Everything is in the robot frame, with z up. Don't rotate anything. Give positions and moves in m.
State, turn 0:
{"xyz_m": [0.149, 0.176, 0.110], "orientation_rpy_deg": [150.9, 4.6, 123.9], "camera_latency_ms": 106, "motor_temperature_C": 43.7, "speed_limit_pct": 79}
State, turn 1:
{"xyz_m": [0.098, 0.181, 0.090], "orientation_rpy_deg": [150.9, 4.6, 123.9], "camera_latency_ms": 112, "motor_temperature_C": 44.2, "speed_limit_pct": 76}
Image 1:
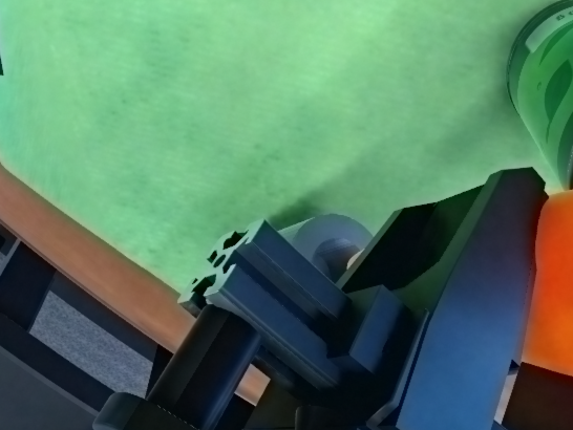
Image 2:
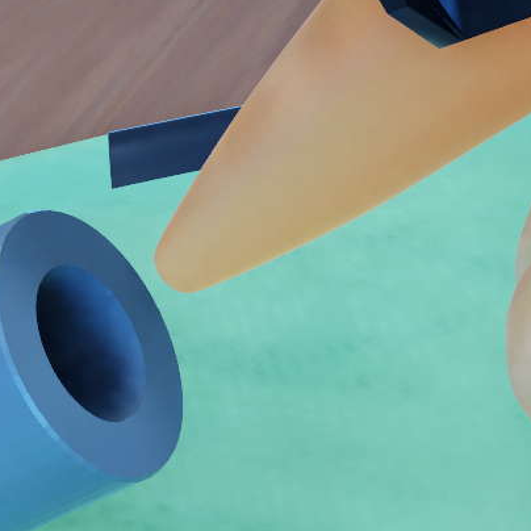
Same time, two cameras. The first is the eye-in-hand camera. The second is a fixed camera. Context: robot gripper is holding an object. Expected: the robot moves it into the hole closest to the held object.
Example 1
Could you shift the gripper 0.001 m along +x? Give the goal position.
[0.099, 0.181, 0.090]

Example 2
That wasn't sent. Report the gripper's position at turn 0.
[0.149, 0.176, 0.110]

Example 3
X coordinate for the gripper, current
0.098 m
